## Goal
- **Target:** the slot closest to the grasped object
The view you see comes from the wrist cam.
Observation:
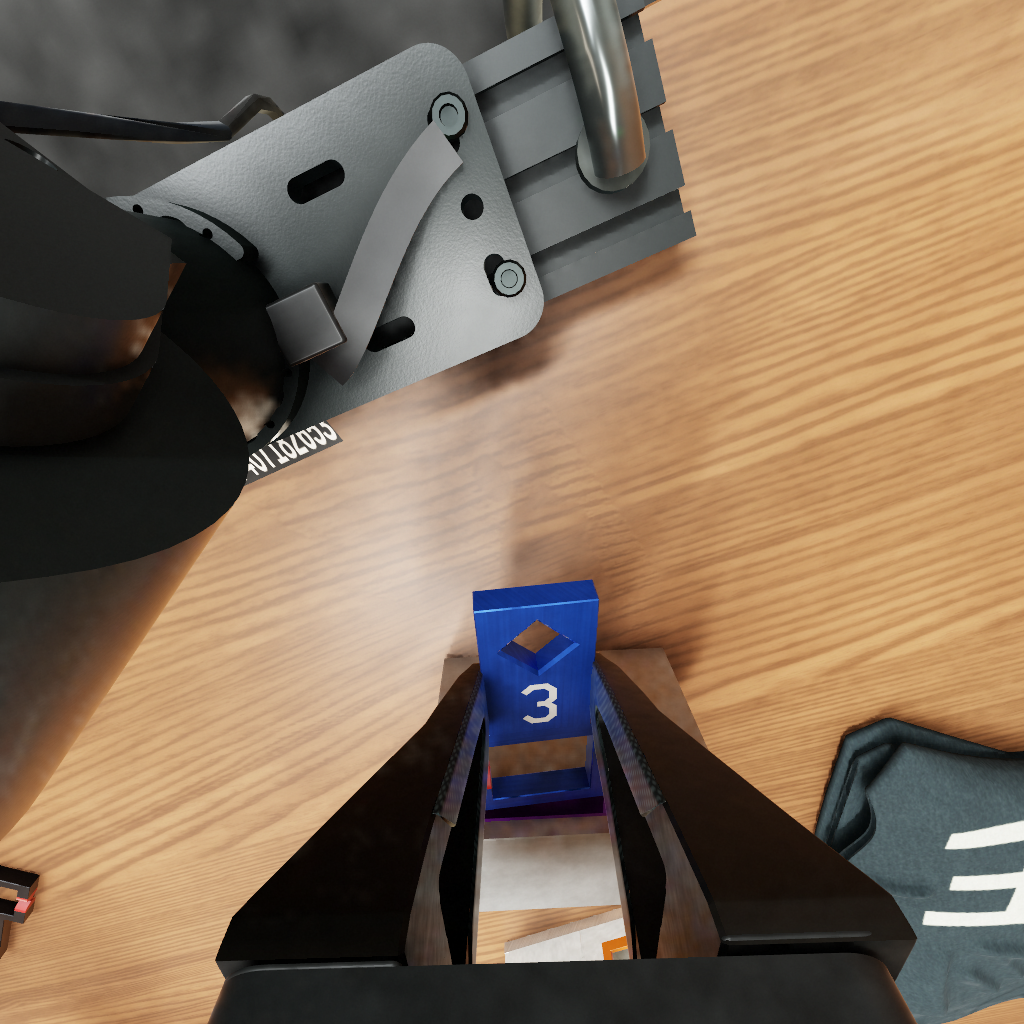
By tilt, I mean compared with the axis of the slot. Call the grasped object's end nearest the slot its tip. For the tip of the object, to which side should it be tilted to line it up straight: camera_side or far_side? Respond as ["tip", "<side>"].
["tip", "camera_side"]
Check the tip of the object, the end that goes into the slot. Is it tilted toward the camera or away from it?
Away from it
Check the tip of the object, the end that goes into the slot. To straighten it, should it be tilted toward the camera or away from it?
Toward the camera
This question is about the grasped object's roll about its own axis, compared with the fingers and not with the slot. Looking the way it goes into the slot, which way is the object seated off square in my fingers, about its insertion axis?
Counterclockwise
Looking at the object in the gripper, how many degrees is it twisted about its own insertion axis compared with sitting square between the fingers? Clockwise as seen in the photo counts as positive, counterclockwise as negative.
-4.8°
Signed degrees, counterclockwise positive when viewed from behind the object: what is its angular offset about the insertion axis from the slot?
+3.7
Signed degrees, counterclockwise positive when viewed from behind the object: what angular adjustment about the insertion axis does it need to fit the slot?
-3.7
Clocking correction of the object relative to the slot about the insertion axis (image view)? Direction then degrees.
CW 3.7 deg
